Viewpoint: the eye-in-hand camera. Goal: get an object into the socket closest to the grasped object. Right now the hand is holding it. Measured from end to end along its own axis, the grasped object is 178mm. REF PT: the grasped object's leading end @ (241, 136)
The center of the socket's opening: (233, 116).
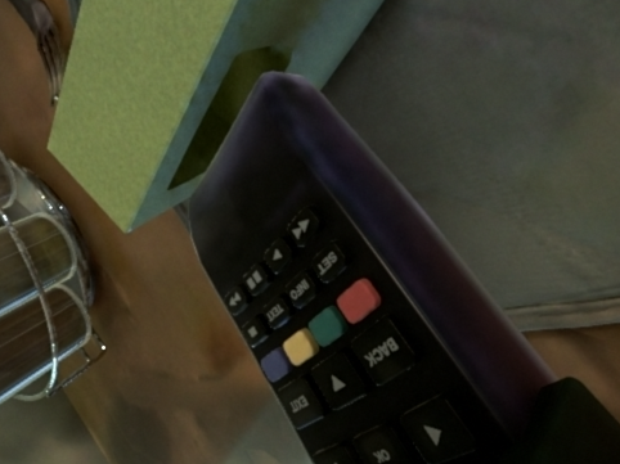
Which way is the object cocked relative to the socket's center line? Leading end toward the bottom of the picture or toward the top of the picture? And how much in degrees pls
10 degrees up

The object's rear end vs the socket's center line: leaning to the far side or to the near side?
near side

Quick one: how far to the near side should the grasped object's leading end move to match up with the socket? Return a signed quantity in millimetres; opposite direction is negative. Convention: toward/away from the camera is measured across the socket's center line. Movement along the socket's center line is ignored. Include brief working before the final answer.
Leading end at (241, 136), socket at (233, 116)
Gap along the axis ≈ 6.4 mm
Pushed straight in, it lands at (222, 118)
Its miss has a component of 6.5 px to the near side
Scale that way ≈ 1.39 px/mm
Offset = 6.5 / 1.39 = 4.7 mm
Answer: -4.7

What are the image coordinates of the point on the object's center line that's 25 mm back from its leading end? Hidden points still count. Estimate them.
(299, 223)

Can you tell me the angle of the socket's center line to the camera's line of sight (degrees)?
71

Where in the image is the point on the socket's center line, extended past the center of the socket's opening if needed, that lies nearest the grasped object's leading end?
(251, 134)

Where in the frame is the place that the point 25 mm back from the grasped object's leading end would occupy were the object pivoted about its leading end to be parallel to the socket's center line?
(319, 212)
